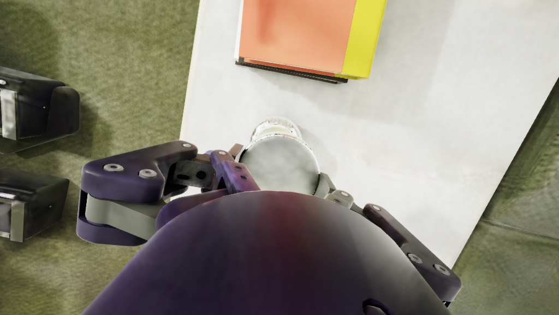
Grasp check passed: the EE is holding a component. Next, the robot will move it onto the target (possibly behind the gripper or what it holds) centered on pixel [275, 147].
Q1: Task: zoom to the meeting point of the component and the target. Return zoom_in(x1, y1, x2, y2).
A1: zoom_in(210, 80, 360, 230)
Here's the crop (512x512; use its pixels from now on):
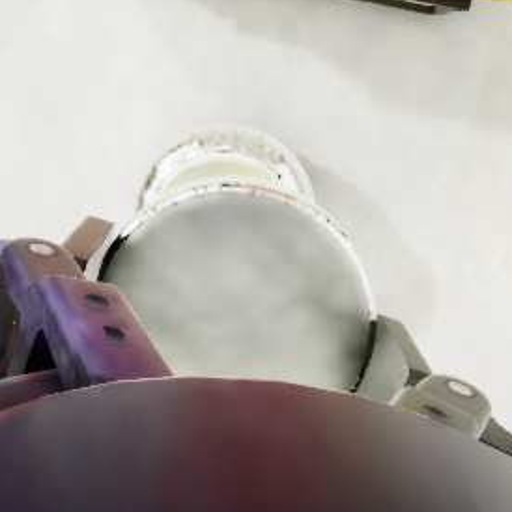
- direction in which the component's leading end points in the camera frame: [0.00, -0.25, 0.97]
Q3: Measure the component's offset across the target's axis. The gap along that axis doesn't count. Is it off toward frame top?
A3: Yes
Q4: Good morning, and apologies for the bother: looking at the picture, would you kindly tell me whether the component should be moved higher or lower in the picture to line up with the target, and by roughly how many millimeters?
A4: Lower, by 12.5 mm
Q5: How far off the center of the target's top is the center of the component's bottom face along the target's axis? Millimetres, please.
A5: Can't tell exactly when looking along the axis: probably 119 to 151 mm. A look from the side would settle it.
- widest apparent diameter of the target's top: 150 px
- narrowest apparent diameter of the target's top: 145 px
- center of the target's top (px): (223, 230)
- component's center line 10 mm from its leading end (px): (232, 324)
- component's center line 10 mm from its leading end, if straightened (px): (232, 324)
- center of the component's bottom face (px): (232, 310)
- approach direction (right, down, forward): [-0.01, -0.27, 0.96]
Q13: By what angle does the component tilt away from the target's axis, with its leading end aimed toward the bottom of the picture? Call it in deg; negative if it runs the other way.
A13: 0.9
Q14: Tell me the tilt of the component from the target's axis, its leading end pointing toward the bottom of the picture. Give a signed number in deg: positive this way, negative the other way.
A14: 0.9
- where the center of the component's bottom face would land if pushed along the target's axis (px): (232, 200)
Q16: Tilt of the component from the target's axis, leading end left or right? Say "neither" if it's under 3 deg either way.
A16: neither
